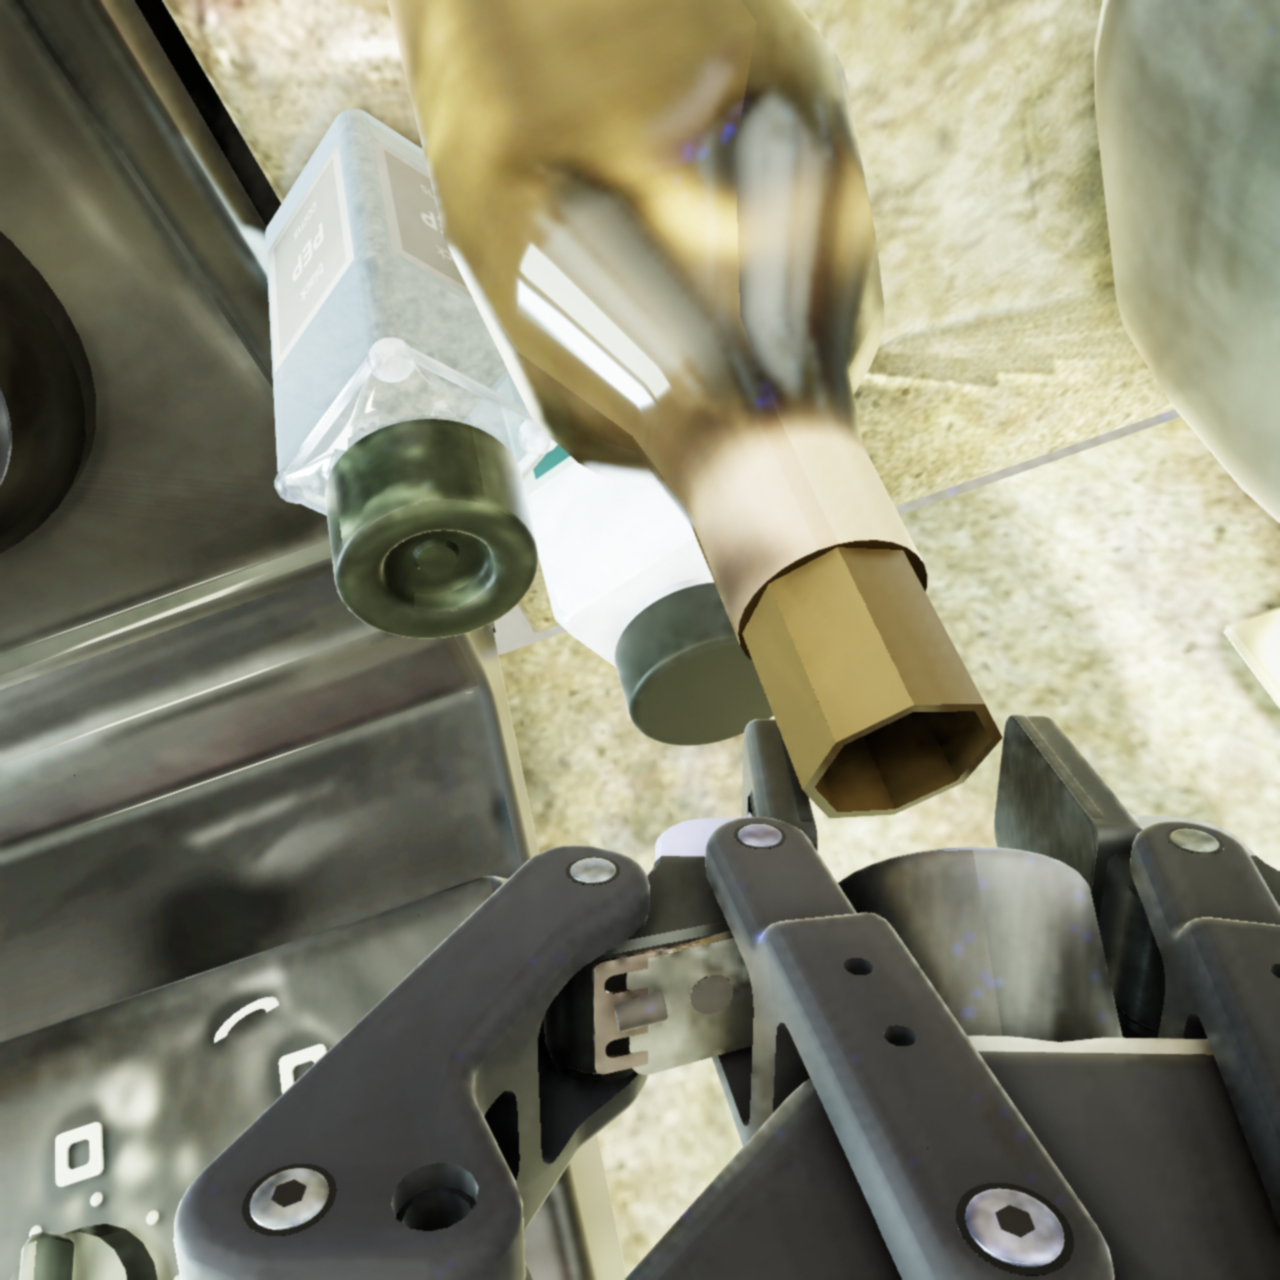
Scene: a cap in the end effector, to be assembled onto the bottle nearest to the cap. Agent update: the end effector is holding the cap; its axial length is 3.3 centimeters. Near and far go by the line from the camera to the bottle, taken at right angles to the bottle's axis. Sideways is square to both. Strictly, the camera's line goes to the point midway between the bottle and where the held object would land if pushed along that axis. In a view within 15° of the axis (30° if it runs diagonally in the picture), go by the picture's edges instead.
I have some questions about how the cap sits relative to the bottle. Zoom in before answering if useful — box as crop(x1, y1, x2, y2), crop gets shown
crop(610, 620, 1120, 1130)
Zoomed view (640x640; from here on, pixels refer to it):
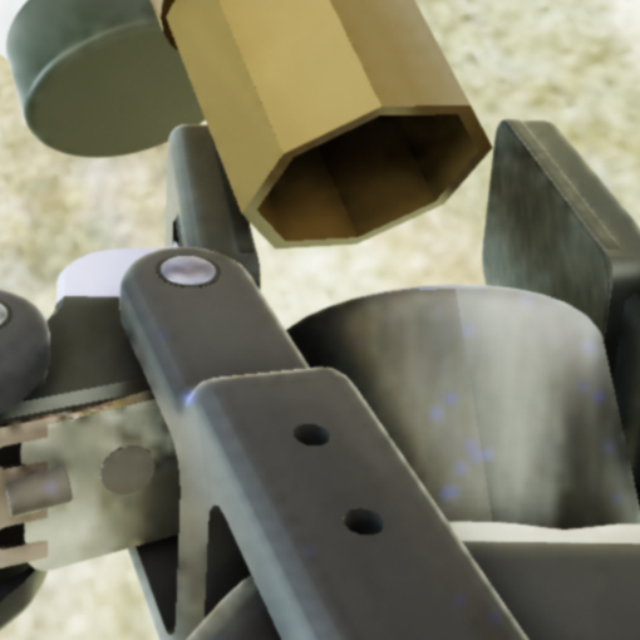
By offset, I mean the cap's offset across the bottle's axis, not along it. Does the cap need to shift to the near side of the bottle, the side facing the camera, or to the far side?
near
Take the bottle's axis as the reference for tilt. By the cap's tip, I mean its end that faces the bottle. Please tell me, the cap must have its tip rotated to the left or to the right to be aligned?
To the left.
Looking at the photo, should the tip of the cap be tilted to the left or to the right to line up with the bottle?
To the left.
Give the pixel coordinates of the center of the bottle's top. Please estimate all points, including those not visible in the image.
[368, 180]
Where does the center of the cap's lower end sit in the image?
[429, 344]
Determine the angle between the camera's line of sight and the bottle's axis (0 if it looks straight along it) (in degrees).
63
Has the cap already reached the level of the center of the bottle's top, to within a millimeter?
No
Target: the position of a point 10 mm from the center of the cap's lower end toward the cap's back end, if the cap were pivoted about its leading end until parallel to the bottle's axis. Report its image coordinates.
[473, 442]
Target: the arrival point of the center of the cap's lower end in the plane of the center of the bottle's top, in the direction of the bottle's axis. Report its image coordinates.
[370, 214]
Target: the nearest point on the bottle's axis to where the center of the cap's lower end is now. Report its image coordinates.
[429, 313]
